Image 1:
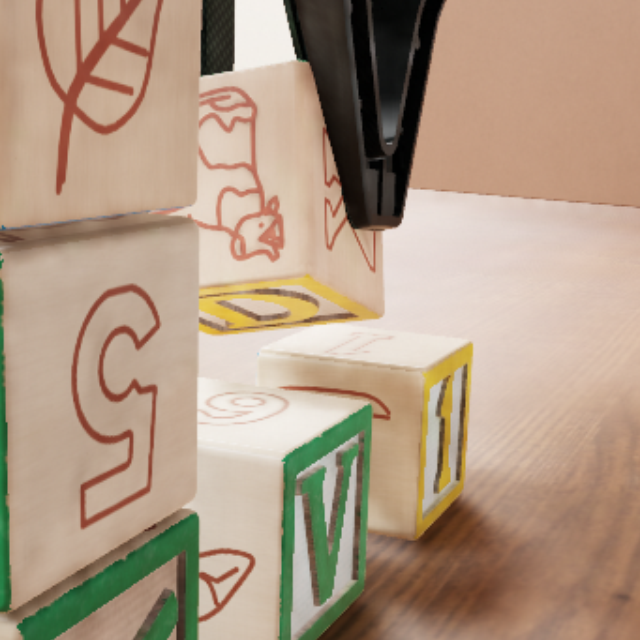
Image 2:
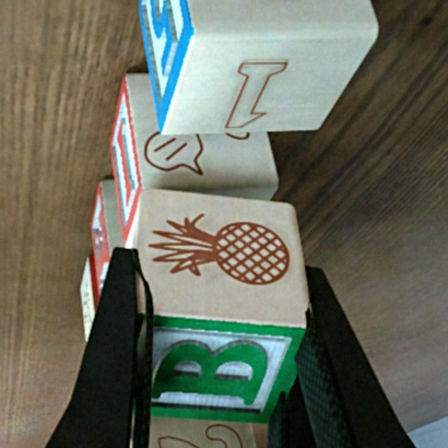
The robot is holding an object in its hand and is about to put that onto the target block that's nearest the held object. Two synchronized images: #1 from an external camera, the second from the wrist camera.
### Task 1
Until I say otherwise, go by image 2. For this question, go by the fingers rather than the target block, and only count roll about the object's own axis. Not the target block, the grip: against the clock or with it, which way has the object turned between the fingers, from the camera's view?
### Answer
against
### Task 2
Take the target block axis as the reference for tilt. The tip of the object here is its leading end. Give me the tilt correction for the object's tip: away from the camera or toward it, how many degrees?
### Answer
Toward the camera, 22.6°
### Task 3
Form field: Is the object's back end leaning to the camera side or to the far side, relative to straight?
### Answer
The back end leans 22.6° to the camera side.
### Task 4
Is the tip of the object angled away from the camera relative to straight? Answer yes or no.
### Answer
yes
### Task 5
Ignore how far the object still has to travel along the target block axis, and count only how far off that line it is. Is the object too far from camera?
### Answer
No
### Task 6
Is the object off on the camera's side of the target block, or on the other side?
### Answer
the camera's side
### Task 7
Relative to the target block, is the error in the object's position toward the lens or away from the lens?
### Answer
Toward the lens
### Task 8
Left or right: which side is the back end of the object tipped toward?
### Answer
Left
